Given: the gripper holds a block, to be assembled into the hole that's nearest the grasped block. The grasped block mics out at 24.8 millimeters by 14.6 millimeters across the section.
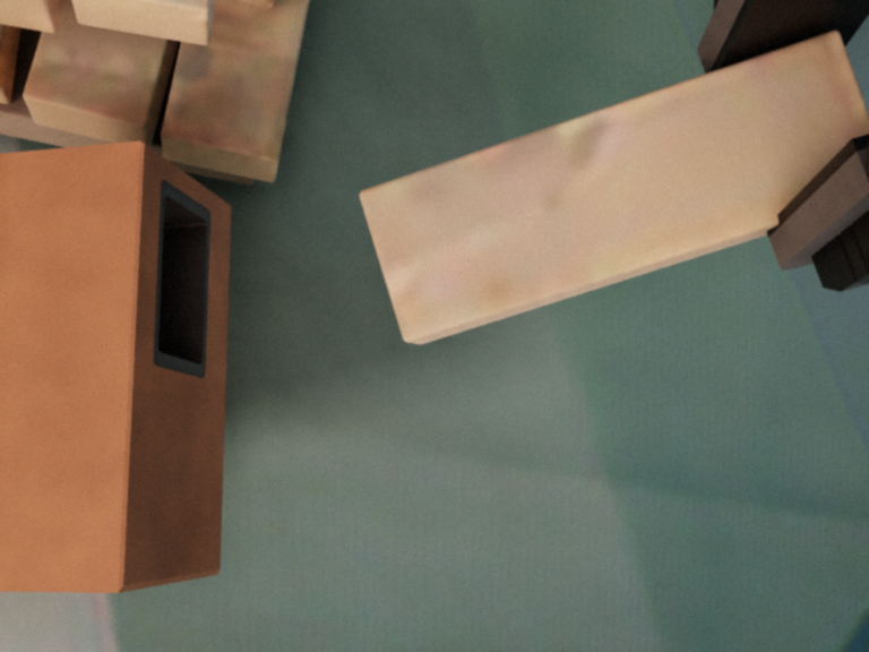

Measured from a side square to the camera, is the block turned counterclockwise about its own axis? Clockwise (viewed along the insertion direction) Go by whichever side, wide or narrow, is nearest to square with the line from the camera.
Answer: No
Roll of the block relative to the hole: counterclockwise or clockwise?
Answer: Counterclockwise
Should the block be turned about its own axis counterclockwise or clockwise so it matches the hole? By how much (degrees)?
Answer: 8 degrees clockwise
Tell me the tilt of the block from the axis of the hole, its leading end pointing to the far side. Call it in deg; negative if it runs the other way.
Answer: -6
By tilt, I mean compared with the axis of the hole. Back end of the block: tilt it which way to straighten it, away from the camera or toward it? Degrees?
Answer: Toward the camera, 6°
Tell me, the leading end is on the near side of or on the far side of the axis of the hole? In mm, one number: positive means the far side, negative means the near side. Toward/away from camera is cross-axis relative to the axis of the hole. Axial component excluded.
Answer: -0.2
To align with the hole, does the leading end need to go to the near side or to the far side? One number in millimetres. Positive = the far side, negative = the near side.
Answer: 0.2
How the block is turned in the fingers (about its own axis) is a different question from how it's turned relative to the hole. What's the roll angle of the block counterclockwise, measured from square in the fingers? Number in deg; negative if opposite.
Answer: 8
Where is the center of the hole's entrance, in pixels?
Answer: (184, 282)
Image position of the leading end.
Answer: (388, 271)
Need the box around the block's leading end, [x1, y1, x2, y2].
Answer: [356, 190, 417, 346]
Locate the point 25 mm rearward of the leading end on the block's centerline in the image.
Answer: (537, 222)
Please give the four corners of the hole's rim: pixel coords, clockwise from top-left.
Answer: (164, 194), (206, 221), (201, 364), (158, 351)
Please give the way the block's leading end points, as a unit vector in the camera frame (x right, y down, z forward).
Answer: [-0.95, 0.30, 0.12]
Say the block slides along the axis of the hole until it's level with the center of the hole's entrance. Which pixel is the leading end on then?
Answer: (183, 283)
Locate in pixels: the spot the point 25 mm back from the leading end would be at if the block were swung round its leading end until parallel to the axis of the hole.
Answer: (543, 262)
